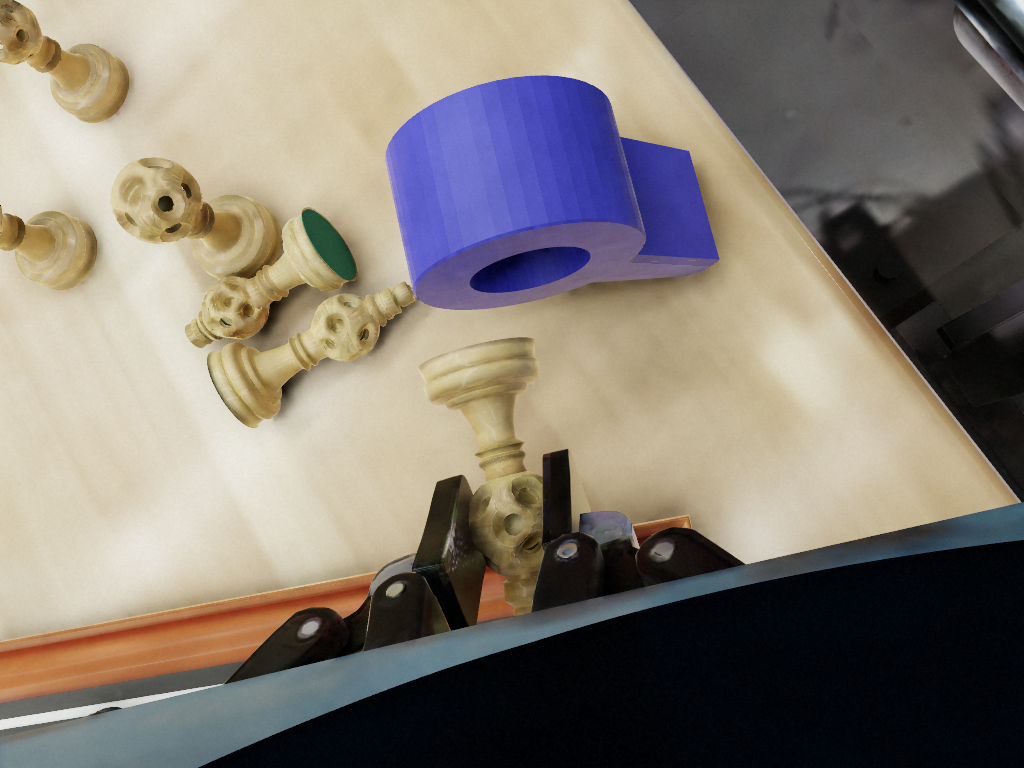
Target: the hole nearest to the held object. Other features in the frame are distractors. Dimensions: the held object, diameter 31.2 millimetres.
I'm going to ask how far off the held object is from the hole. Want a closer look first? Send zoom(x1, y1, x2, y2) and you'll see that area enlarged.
zoom(170, 130, 740, 700)
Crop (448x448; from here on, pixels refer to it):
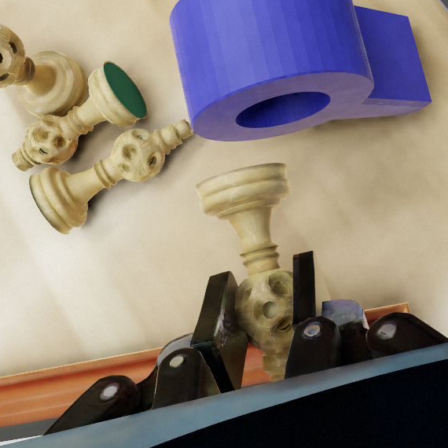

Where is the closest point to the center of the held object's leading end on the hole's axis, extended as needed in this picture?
(295, 163)

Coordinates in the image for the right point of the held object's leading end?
(287, 165)

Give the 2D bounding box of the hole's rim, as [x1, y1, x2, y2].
[235, 91, 330, 127]

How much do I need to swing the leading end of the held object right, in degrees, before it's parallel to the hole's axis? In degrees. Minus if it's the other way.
+1

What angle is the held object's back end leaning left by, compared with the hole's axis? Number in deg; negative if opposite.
-1

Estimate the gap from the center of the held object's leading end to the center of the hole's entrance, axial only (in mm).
18.1 mm

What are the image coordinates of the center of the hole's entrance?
(283, 110)

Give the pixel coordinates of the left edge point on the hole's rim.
(235, 121)

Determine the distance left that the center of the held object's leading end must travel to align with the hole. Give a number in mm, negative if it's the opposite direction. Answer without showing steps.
-18.4

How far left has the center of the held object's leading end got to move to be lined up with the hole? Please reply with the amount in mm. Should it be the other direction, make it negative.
-18.4

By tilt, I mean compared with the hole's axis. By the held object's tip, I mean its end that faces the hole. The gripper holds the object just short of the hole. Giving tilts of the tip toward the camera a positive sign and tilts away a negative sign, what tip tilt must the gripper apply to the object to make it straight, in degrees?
-2°

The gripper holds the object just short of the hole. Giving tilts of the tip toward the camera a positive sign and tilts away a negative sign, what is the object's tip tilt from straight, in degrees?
+2°

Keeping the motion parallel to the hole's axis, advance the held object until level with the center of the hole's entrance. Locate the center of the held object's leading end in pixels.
(229, 125)

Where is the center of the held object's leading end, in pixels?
(240, 177)

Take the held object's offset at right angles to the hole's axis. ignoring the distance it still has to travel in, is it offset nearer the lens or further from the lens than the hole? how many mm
further from the lens, 2.4 mm

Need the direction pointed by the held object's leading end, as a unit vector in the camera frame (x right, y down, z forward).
[-0.24, -0.96, 0.13]

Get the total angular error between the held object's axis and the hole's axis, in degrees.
2°
